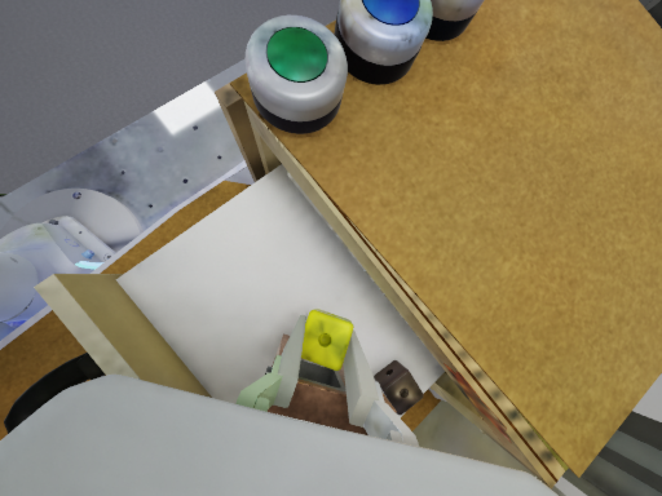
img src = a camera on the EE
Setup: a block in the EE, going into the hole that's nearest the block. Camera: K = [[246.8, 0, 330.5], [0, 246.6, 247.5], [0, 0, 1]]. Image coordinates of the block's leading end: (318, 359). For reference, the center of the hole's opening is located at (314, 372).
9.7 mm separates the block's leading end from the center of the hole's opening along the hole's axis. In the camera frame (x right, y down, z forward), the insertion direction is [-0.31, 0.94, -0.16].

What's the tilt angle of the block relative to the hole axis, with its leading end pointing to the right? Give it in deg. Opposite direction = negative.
-1
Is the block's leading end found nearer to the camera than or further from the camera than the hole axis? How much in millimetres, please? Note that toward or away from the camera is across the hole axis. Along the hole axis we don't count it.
Unclear from this view: probably between 6.0 mm nearer and 7.0 mm further. A closer look or another angle would help.
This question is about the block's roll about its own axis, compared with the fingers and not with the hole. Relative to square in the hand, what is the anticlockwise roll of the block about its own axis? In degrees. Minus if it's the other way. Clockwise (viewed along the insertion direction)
-10
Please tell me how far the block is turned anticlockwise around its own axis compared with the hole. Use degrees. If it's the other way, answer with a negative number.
-11
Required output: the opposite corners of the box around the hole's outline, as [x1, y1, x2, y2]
[291, 357, 341, 389]
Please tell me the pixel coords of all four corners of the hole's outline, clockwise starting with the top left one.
(292, 357), (333, 369), (341, 389), (291, 374)
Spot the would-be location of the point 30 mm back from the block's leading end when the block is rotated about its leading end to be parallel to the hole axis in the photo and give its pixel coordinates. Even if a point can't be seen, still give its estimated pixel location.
(330, 320)
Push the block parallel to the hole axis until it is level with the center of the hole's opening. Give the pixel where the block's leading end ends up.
(314, 371)
